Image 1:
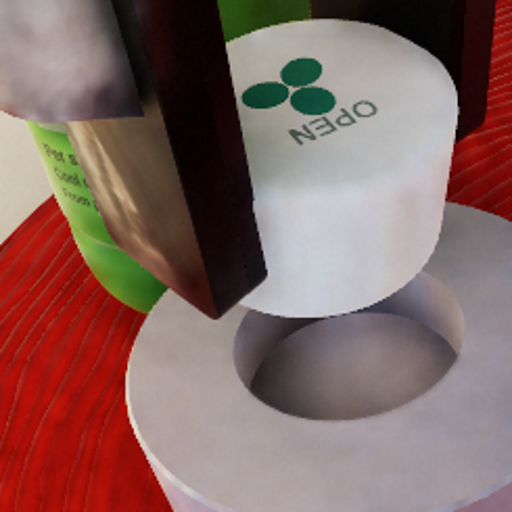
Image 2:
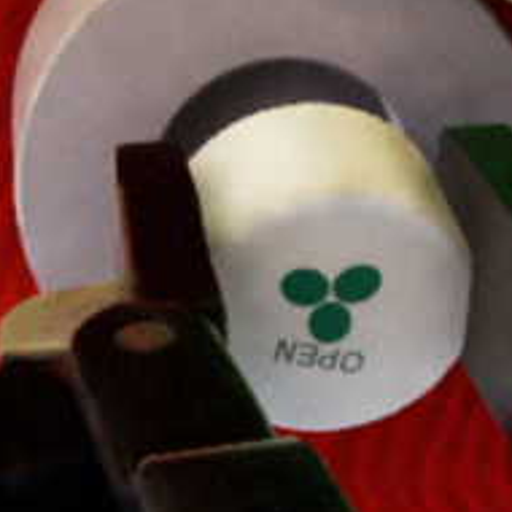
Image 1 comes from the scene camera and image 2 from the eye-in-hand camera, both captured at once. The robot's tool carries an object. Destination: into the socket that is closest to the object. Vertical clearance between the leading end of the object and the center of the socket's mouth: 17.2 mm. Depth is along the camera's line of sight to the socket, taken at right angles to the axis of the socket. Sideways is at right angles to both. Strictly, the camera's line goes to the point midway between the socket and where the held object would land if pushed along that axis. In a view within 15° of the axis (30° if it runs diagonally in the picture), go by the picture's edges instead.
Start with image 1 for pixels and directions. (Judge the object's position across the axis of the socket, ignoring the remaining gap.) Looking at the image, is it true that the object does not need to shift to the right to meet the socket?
No
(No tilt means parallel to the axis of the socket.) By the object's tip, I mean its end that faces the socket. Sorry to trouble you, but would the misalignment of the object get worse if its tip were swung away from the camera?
Yes
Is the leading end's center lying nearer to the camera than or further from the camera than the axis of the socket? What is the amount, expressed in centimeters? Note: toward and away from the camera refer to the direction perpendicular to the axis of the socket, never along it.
0.10 cm further
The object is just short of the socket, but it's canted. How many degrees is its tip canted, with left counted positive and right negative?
+7°
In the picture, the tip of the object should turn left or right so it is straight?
right
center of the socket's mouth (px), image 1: [344, 333]
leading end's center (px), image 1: [310, 226]
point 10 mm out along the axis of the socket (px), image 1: [335, 275]
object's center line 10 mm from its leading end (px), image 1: [309, 157]
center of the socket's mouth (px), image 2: [281, 184]
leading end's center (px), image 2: [299, 222]
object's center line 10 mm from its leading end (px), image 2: [316, 274]
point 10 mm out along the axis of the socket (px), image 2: [296, 214]
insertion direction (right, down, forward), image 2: [-0.02, -0.26, 0.97]
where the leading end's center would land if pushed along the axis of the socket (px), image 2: [273, 169]
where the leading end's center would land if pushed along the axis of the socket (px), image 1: [329, 331]
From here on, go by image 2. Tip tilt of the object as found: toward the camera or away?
As found, the tip is tilted 10° toward the camera.
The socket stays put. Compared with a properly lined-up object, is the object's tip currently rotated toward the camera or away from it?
The tip is rotated 10° toward the camera.
